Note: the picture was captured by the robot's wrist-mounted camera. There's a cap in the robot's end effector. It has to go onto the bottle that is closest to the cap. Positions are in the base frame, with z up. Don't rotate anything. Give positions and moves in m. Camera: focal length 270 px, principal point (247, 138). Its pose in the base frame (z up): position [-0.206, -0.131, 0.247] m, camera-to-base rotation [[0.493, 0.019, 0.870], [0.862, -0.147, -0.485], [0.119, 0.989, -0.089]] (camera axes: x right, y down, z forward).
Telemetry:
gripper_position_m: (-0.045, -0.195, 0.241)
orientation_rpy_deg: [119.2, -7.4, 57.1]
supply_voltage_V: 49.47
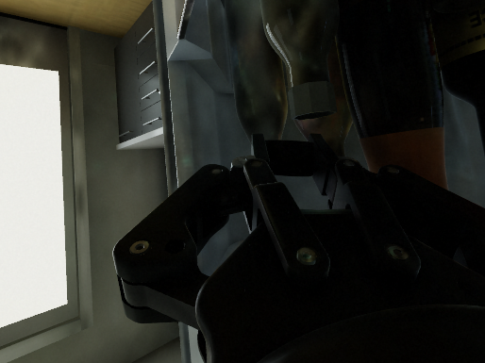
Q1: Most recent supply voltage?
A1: 49.47 V

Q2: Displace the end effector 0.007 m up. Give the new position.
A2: (-0.045, -0.195, 0.248)
